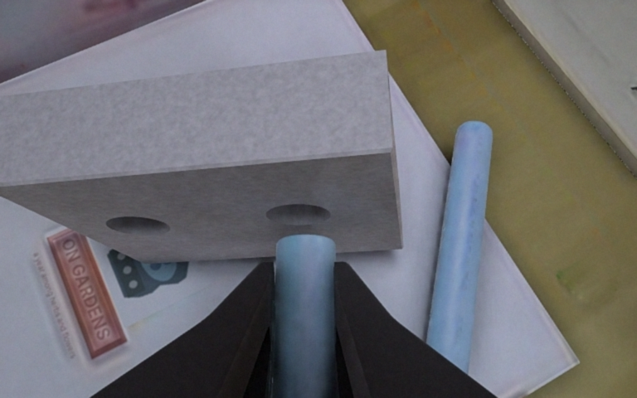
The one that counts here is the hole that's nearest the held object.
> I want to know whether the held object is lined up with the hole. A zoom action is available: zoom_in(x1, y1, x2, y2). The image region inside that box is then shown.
zoom_in(150, 68, 480, 398)
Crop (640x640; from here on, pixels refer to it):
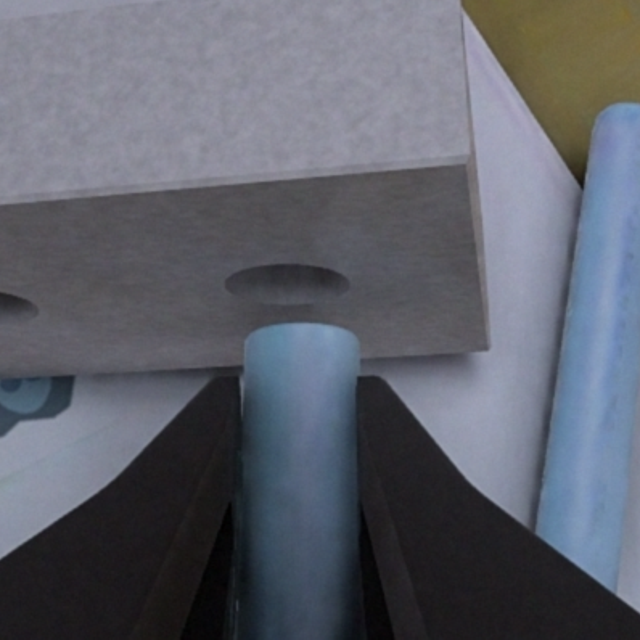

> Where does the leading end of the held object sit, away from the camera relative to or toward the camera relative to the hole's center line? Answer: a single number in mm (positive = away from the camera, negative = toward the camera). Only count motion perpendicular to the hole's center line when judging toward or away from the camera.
4.2

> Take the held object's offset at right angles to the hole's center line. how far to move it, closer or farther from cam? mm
closer, 4.2 mm

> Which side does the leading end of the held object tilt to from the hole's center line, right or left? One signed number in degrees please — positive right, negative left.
1

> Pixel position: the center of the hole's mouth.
(287, 285)

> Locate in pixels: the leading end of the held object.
(302, 338)

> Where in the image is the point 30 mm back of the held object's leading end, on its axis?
(300, 602)

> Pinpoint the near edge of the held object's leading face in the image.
(302, 321)

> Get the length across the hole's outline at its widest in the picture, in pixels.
125 px

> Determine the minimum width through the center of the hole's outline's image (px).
41 px

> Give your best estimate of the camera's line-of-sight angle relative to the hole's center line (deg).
71 degrees

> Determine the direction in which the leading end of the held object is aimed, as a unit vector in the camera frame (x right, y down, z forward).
[0.00, -0.93, 0.36]

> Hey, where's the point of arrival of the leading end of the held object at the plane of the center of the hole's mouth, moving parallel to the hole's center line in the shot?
(302, 296)

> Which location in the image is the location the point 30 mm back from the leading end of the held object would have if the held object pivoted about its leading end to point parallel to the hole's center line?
(303, 602)

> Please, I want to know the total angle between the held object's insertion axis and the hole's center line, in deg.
1 degree
